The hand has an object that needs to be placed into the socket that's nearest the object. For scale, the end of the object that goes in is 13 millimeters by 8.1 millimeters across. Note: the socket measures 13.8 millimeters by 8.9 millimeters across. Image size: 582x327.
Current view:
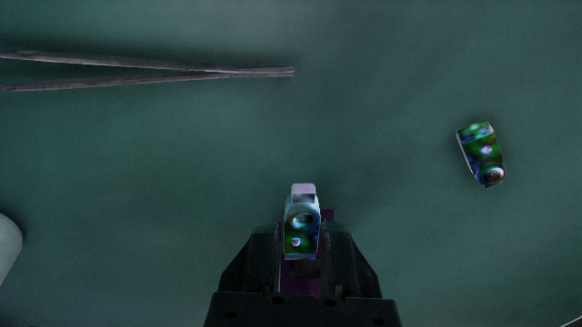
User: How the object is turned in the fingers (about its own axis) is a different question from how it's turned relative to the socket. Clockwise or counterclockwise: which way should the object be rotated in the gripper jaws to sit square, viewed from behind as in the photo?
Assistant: Clockwise
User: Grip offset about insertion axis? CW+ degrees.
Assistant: -5°
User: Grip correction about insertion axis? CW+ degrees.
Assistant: +5°
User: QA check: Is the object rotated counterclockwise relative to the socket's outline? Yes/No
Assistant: Yes
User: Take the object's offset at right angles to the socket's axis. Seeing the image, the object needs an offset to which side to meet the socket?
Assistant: The right
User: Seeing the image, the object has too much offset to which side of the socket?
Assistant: The left
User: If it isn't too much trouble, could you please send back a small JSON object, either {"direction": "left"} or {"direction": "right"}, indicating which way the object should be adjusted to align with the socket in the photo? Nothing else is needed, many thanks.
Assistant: {"direction": "right"}
